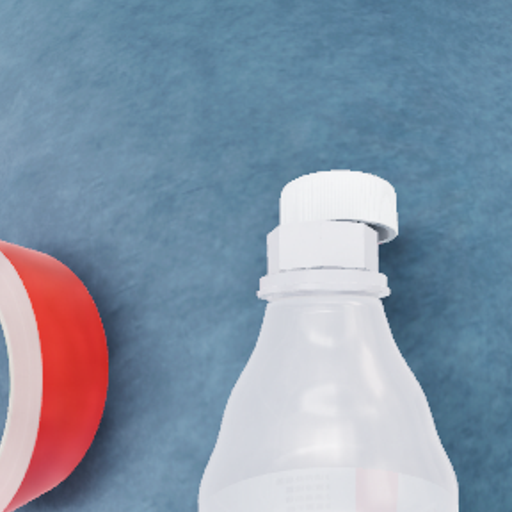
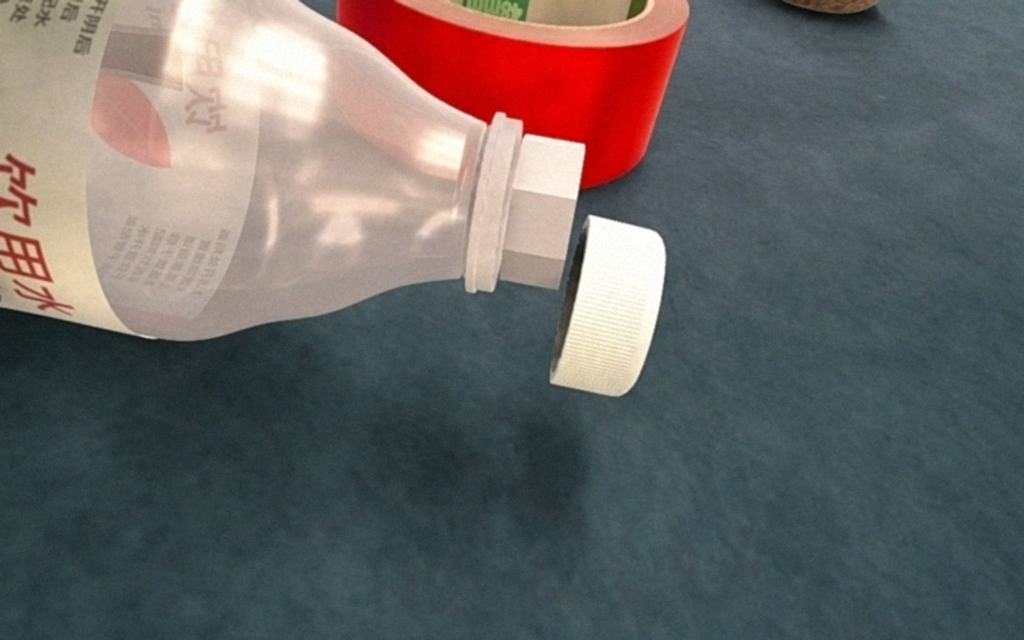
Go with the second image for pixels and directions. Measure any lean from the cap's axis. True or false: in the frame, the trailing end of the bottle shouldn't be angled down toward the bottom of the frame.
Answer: True
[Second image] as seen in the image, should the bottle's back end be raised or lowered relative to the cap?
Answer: it should be raised.
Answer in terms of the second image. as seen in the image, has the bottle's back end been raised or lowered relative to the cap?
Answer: it's been lowered.
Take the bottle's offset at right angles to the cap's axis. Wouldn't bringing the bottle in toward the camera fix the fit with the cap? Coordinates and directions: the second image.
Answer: No
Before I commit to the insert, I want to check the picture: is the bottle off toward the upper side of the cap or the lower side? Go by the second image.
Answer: It's off toward the upper side in the picture.
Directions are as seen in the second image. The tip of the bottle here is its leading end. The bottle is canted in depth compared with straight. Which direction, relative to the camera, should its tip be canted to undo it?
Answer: Away from the camera
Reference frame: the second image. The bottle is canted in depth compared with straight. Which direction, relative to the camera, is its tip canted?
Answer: Toward the camera
